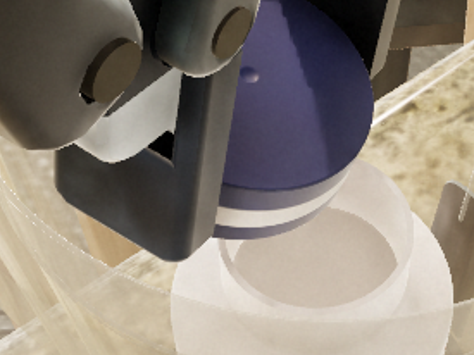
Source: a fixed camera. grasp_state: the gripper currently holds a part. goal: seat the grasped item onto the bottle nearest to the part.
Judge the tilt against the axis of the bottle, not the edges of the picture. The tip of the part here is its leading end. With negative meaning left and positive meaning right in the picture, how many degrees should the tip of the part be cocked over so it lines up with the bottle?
18°

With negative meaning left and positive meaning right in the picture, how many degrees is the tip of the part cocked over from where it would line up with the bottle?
-18°

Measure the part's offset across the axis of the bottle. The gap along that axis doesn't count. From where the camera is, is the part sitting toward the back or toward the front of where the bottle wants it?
back

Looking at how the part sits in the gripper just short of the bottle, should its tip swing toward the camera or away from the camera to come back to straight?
Its tip should swing 5° toward the camera.

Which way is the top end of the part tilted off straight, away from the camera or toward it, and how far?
Toward the camera, 5 degrees

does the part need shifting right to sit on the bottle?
yes
